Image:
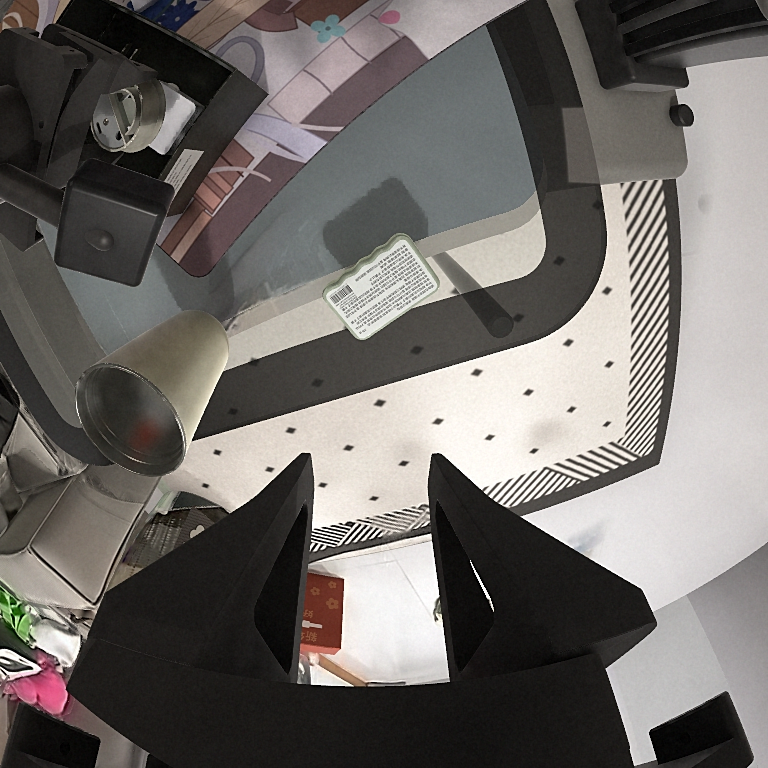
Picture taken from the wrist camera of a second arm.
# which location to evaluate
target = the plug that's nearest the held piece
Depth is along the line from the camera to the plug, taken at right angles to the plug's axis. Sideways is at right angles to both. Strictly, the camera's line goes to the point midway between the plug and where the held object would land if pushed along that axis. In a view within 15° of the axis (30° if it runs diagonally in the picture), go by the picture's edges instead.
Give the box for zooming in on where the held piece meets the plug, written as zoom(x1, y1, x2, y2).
zoom(70, 0, 260, 190)
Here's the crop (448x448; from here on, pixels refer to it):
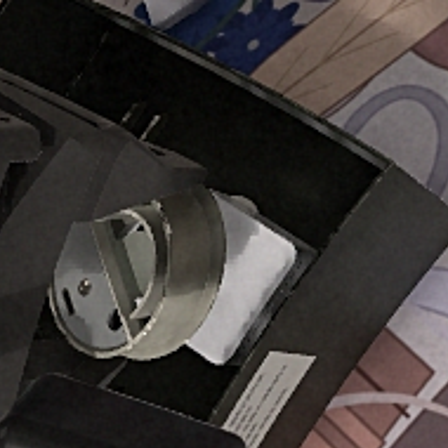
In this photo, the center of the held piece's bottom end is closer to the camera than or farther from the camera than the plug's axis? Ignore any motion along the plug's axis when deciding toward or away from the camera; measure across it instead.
closer
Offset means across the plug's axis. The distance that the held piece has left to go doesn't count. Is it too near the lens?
Yes
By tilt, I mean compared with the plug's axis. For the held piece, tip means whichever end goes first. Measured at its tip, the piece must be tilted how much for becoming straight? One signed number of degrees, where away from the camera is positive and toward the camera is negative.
+5°
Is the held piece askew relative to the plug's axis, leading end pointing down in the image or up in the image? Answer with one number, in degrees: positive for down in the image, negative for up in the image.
-12
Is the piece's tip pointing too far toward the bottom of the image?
No
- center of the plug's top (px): [204, 272]
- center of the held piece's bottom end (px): [151, 263]
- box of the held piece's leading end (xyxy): [85, 166, 228, 358]
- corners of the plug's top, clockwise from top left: [190, 177], [304, 249], [223, 371], [115, 296]
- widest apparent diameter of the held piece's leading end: 194 px
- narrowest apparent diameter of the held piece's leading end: 139 px
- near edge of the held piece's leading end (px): [224, 280]
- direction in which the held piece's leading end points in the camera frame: [0.14, -0.63, 0.77]
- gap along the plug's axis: 33 mm
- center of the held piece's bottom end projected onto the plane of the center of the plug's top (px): [208, 274]
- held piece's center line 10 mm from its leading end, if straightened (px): [132, 259]
